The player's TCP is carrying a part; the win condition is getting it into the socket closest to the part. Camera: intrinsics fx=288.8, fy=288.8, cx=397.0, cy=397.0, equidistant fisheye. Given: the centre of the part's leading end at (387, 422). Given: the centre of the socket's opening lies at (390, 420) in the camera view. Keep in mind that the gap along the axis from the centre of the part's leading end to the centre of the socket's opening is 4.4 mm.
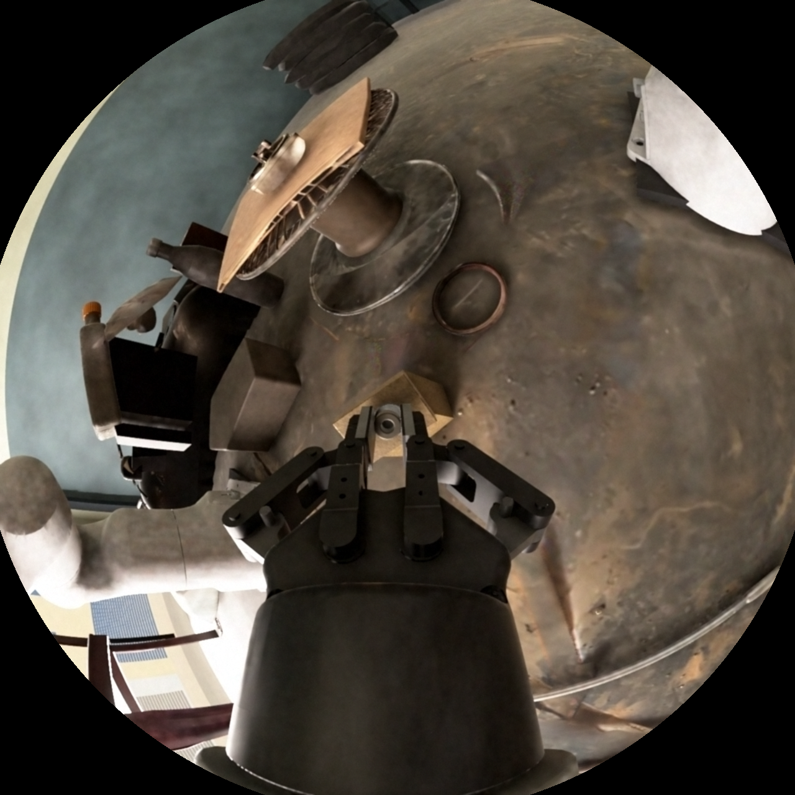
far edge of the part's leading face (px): (387, 435)
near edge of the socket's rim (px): (391, 404)
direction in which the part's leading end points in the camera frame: [0.00, -0.13, 0.99]
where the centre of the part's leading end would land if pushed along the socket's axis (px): (388, 420)
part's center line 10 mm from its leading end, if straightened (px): (387, 428)
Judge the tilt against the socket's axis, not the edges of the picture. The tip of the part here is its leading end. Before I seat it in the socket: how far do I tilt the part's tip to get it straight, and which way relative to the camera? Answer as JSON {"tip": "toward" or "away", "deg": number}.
{"tip": "toward", "deg": 7}
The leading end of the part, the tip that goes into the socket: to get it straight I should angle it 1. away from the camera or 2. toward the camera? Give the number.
2
